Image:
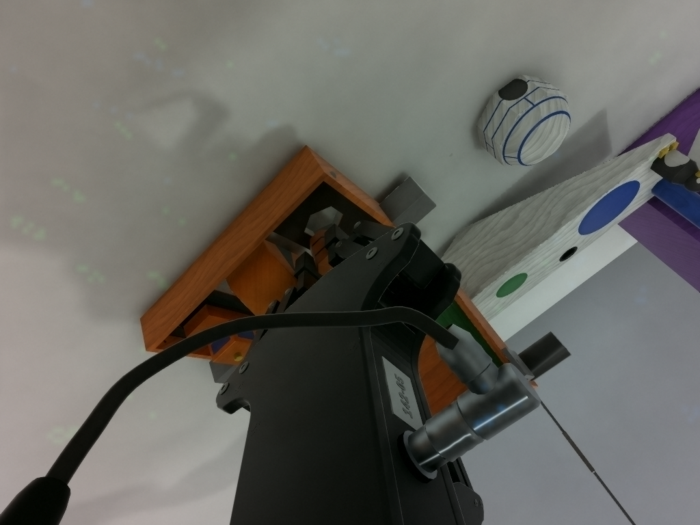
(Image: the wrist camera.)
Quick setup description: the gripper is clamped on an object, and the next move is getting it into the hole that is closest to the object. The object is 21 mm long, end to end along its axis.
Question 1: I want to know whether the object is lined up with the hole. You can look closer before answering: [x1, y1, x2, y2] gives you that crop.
[270, 190, 390, 310]
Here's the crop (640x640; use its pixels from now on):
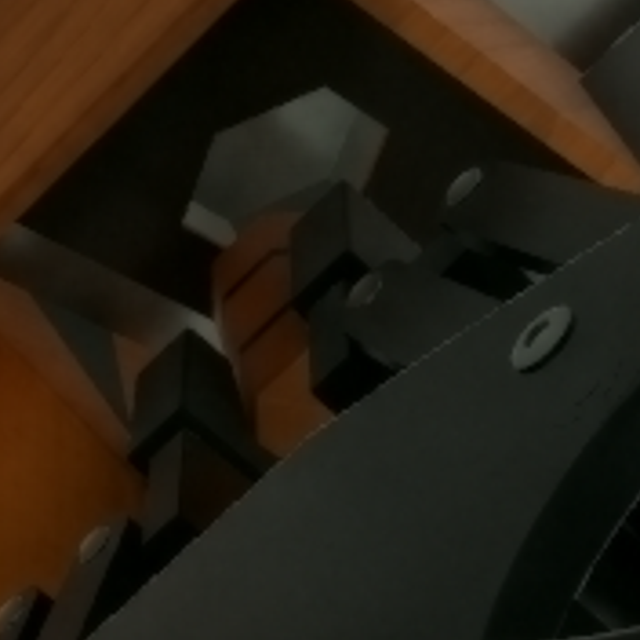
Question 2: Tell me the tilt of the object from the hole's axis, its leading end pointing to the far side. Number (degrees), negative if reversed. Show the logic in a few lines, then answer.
Leading end at (292,278)
10 mm back along its center line: (314,341)
If it were straight, that would be at (336,355)
The difference has a component of 19.1 px to the near side
At about 6.7 px/mm, that's 19.1 / 6.7 = 2.9 mm
Its tail end leans asin(2.9 / 10) = 17° that way, so its leading end points to the far side
Answer: +17
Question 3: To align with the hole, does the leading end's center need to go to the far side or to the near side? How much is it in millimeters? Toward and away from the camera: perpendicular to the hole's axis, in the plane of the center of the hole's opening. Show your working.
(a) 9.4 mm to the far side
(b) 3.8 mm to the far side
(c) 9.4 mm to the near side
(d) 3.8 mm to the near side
Leading end at (292,278), hole at (287,179)
Gap along the axis ≈ 2.5 mm
Pushed straight in, it lands at (282,260)
Its miss has a component of 67.0 px to the far side
Scale that way ≈ 7.1 px/mm
Offset = 67.0 / 7.1 = 9.4 mm
Answer: c
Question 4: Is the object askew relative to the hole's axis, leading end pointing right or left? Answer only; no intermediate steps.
right
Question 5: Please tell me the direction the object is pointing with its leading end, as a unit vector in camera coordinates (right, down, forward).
[-0.24, -0.59, 0.77]
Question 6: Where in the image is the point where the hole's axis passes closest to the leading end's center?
(298,197)
